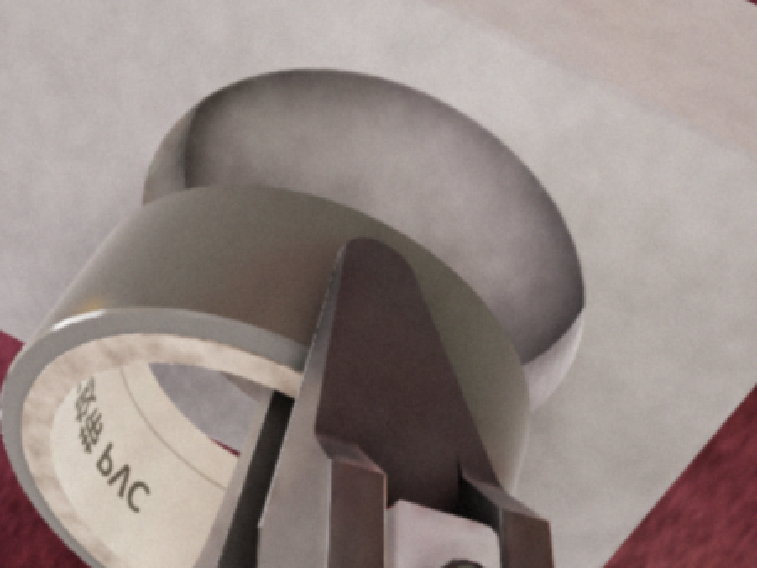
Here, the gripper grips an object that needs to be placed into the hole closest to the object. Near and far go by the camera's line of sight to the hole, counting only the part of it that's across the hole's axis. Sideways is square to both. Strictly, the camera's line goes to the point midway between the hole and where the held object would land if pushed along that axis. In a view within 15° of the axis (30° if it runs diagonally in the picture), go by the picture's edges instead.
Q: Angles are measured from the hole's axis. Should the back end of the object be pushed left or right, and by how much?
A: Left, 2°
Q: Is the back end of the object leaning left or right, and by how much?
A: Right, 2°
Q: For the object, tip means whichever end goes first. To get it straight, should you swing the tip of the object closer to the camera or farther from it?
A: farther
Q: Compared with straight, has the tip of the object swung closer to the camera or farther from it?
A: closer
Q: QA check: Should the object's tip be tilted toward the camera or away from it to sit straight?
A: The tip should be tilted 4° away from the camera.
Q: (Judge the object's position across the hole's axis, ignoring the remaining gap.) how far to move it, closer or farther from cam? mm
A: closer, 8.5 mm
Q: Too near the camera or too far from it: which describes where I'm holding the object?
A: Too far from it.
